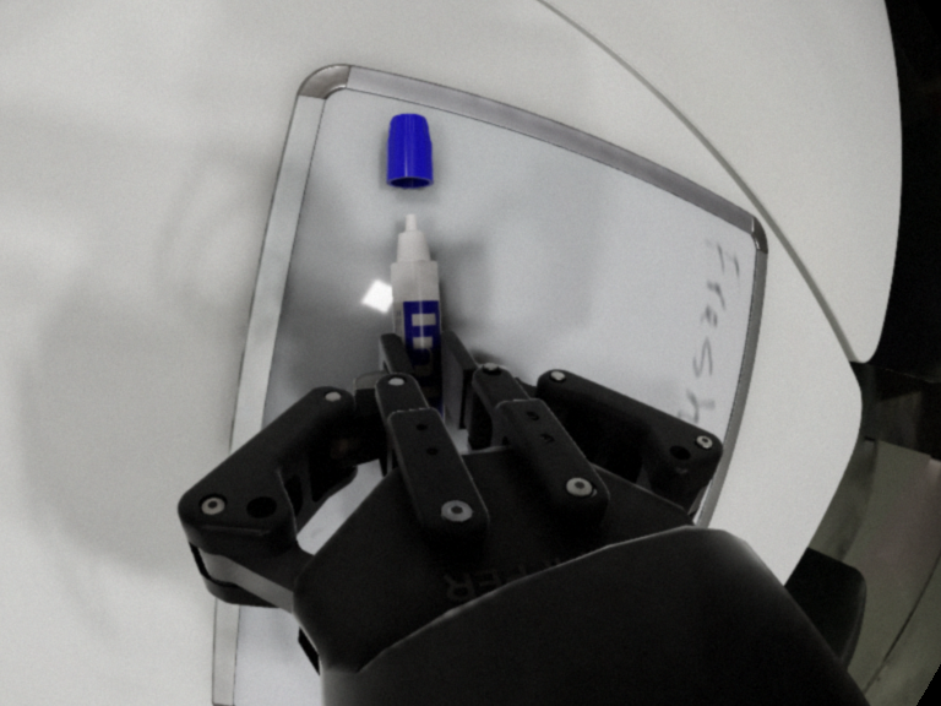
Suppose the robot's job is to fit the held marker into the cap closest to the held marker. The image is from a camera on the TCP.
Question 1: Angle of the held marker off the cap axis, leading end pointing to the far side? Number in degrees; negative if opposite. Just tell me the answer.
2

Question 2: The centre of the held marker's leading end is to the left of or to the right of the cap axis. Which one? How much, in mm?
0 mm

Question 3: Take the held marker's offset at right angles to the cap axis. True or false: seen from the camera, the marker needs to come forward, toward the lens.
False
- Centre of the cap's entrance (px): (410, 182)
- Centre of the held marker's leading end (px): (410, 215)
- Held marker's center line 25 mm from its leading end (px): (414, 281)
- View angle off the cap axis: 75°
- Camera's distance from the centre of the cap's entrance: 18.0 cm
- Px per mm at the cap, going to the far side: 0.6
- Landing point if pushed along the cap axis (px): (410, 180)
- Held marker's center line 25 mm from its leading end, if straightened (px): (410, 281)
